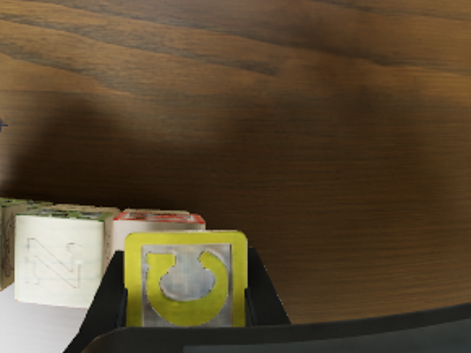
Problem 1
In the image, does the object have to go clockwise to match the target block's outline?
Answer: Yes.

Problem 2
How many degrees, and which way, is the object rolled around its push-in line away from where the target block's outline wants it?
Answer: 3° counterclockwise.

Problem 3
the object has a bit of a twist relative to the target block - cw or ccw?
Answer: ccw

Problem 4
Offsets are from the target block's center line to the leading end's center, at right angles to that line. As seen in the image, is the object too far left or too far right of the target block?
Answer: Too far right

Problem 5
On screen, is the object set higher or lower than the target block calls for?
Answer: lower

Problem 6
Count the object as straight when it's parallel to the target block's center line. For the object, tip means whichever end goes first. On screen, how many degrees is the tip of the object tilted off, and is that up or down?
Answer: 6°, down
